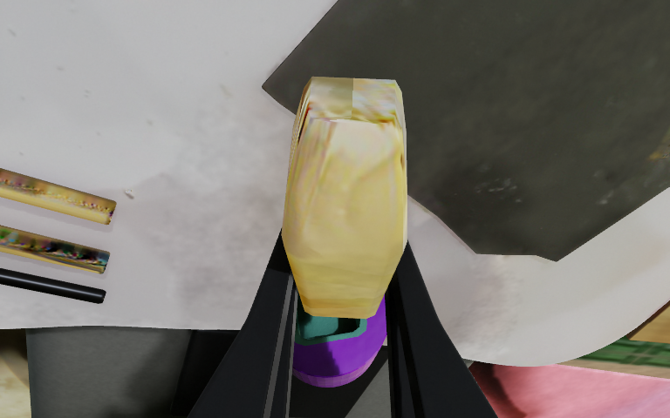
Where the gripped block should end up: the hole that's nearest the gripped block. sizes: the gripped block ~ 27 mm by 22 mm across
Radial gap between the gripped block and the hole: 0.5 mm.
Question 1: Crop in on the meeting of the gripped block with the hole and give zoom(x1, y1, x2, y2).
zoom(210, 120, 470, 380)
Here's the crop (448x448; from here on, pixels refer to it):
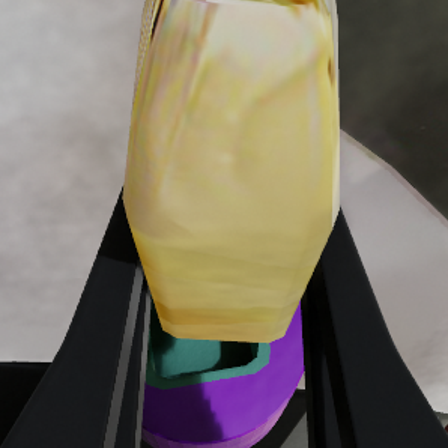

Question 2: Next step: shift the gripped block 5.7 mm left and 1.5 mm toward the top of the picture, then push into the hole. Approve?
No. Swing the gripped block's back end 2.9° toward the top of the picture, pivoting on its leading end. Twist it 13.0° counterclockwise, as seen from its back end. Then make that move, and slide it straight in.

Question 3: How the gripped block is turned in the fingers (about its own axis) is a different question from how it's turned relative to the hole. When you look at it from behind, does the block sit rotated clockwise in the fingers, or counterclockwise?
clockwise

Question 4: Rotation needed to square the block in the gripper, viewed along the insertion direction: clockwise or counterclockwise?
Counterclockwise
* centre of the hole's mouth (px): (200, 327)
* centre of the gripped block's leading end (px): (225, 289)
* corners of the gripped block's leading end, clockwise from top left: (166, 236), (289, 242), (288, 344), (157, 338)
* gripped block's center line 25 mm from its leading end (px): (227, 256)
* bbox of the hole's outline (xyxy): [141, 276, 262, 382]
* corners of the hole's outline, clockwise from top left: (141, 294), (245, 276), (262, 362), (153, 382)

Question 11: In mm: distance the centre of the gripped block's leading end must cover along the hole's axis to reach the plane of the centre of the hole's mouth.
Can't tell exactly from nearly end-on: probably 36 to 58 mm. A side view would help.
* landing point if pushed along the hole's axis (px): (222, 333)
